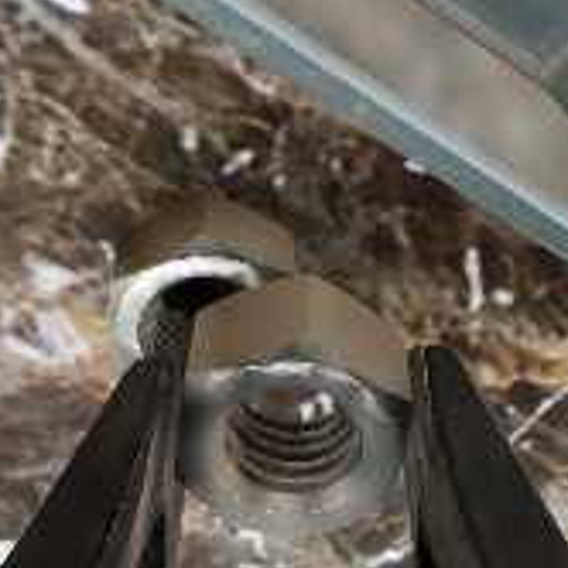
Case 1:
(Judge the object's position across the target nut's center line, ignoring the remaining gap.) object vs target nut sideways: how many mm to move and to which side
10.6 mm, left
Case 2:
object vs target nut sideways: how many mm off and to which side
10.6 mm, right
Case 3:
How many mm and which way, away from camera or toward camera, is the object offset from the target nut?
1.4 mm toward the camera.
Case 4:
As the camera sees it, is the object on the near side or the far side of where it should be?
the near side
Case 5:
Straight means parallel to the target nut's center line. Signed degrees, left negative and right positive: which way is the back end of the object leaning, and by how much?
-6°
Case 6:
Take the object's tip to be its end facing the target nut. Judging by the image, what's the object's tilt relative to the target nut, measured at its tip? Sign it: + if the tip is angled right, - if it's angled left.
6°
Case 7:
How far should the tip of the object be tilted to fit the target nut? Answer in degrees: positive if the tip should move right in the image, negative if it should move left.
-6°
